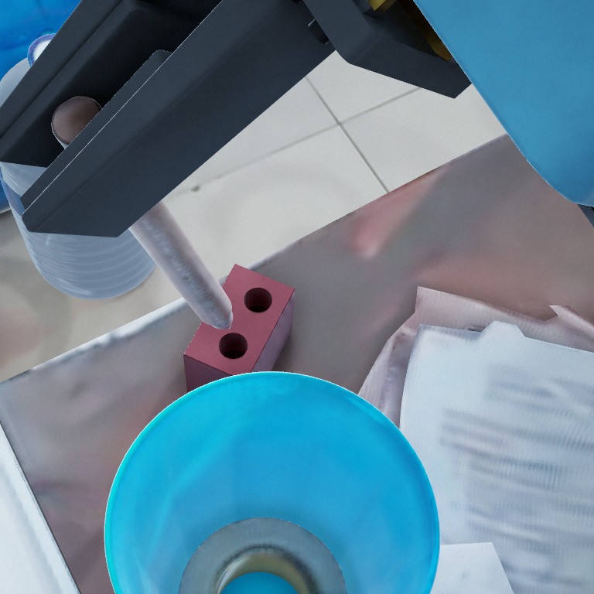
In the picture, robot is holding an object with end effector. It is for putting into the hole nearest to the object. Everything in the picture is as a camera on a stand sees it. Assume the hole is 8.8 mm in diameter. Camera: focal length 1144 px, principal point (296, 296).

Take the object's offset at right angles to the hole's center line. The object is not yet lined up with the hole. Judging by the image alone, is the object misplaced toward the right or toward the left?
Toward the left
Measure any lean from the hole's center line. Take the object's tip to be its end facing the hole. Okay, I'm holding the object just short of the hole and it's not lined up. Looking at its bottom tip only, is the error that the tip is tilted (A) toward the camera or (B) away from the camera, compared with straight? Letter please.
B
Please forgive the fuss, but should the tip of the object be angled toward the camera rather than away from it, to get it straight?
Yes
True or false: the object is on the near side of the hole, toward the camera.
False
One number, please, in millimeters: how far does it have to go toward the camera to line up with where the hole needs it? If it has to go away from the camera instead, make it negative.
+1.5 mm
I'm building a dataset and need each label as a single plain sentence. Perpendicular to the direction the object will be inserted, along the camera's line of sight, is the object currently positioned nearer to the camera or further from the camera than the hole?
It is positioned further from the camera.
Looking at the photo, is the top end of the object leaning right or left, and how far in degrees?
Left, 11°
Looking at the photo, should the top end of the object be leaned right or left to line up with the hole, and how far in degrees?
Right, 11°
